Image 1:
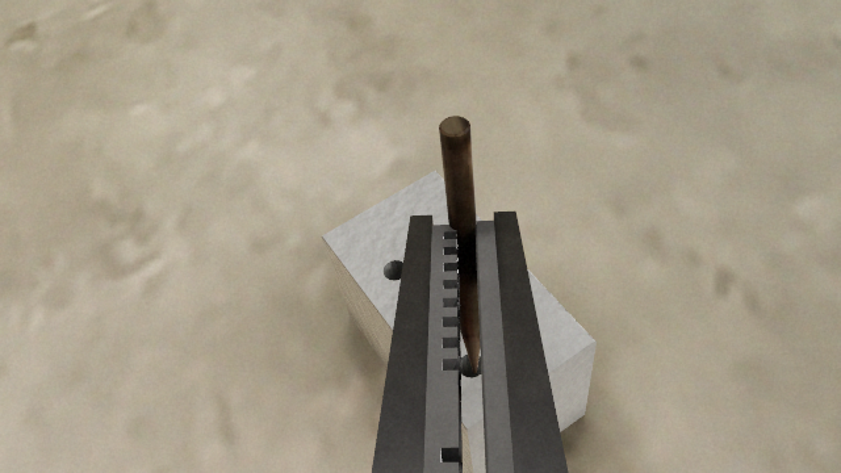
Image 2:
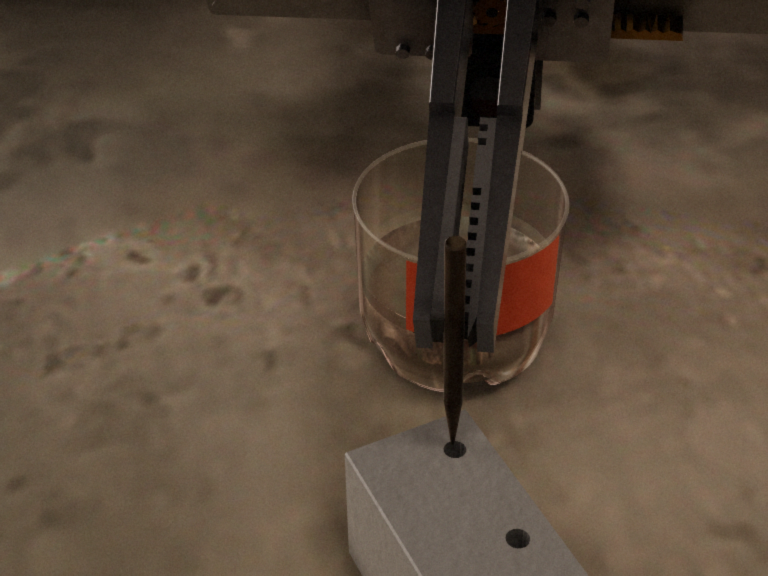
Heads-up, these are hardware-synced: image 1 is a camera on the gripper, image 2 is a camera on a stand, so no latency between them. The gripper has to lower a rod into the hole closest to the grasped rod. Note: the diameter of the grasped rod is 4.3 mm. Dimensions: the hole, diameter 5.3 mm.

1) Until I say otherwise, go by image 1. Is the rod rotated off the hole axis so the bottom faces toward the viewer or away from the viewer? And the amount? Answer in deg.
Toward, 5°
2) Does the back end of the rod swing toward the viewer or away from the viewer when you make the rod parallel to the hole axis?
Toward
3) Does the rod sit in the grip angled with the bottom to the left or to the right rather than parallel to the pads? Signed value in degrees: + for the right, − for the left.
1
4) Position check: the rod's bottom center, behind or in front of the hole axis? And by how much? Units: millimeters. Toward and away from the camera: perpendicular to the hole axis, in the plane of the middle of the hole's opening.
In front, 1.6 mm
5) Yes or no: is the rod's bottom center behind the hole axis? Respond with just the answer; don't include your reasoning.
No
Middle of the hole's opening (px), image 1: (471, 365)
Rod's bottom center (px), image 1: (475, 371)
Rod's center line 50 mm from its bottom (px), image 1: (460, 200)
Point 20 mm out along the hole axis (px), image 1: (465, 316)
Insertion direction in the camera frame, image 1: [0.11, 0.58, 0.81]
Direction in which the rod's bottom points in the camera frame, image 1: [0.10, 0.65, 0.75]
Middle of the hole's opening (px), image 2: (454, 449)
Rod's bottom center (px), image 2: (452, 443)
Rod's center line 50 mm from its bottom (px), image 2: (454, 295)
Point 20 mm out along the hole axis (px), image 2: (457, 389)
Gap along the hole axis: 0.3 mm
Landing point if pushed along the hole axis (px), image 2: (452, 444)
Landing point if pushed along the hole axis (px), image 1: (475, 372)
